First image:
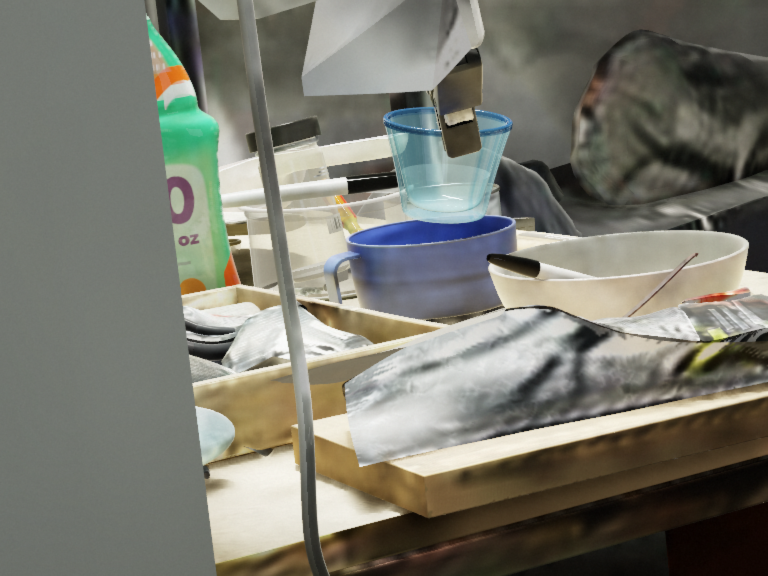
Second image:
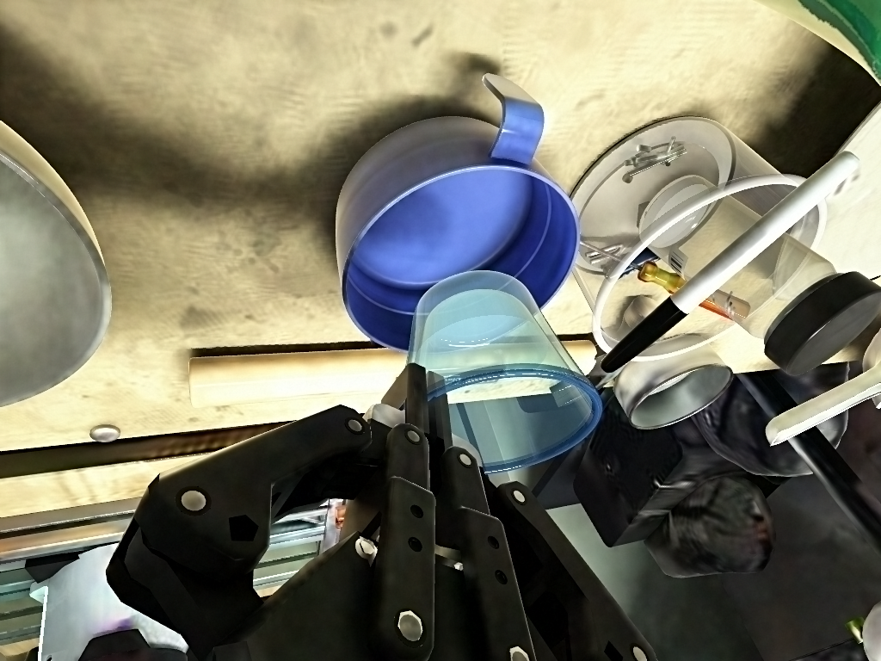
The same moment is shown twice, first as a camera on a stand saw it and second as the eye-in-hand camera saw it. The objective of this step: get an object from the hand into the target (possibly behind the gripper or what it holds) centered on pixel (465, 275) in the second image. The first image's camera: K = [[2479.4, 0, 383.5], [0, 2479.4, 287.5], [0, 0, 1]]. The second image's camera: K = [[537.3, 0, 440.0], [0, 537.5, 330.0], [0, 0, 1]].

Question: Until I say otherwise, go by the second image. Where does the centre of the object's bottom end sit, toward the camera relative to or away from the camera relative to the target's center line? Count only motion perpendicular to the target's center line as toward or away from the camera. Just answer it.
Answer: Away

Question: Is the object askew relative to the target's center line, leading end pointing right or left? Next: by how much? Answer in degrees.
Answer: Right, 9 degrees
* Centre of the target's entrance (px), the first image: (430, 229)
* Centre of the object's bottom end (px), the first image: (443, 215)
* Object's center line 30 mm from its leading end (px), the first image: (445, 168)
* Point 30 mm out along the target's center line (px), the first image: (425, 182)
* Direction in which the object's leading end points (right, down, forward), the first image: [-0.03, 0.97, 0.25]
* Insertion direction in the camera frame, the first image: [0.11, 0.98, 0.17]
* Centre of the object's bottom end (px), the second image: (472, 308)
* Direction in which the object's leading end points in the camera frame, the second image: [-0.12, -0.79, 0.61]
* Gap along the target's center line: 6.8 mm
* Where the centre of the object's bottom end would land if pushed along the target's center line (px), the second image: (467, 297)
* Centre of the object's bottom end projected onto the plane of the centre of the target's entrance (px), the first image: (445, 225)

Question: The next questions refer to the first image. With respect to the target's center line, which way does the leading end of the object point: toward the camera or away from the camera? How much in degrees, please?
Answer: Away, 5 degrees

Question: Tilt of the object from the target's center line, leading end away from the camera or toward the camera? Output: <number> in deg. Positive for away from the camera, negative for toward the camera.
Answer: 5
